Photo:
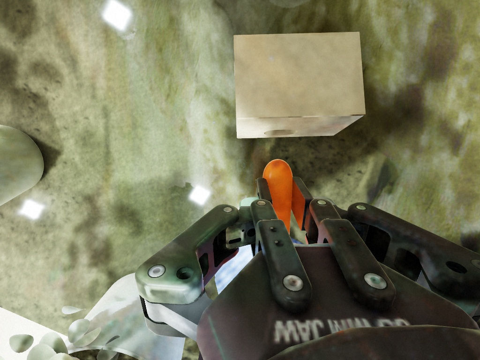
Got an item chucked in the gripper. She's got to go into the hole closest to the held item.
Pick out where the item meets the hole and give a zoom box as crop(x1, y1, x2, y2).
crop(200, 90, 340, 230)
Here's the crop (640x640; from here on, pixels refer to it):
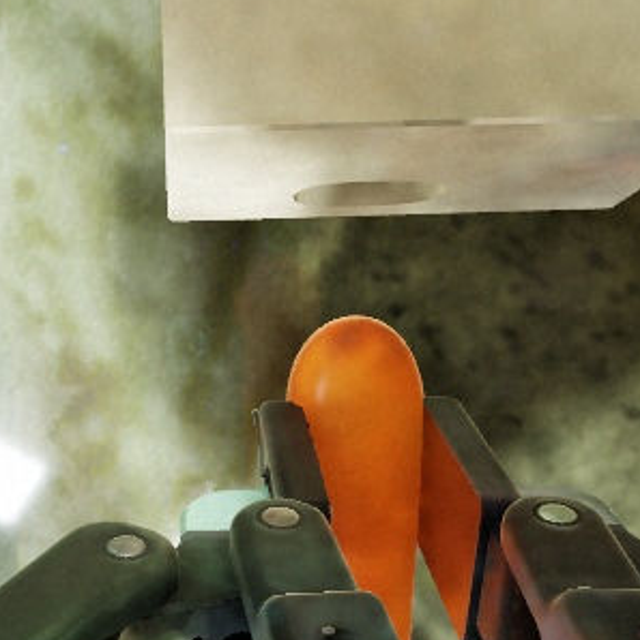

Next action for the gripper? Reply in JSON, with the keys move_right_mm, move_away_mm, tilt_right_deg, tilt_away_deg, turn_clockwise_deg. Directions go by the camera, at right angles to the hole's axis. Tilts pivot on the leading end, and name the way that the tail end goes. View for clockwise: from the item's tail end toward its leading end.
{"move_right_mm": 3.2, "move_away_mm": -12.4, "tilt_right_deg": 0, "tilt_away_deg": -5, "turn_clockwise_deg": 0}

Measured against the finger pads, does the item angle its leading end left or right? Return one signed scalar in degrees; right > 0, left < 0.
-2

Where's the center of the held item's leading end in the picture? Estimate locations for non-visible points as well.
(353, 315)

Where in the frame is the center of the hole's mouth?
(368, 194)

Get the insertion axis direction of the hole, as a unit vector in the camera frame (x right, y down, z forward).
[-0.03, -1.00, 0.08]

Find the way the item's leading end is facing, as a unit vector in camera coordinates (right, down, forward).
[-0.04, -1.00, -0.01]

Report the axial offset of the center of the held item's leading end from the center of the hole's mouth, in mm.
15.9

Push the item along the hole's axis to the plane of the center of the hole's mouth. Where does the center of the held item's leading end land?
(349, 216)

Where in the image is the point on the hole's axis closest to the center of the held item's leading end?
(373, 301)
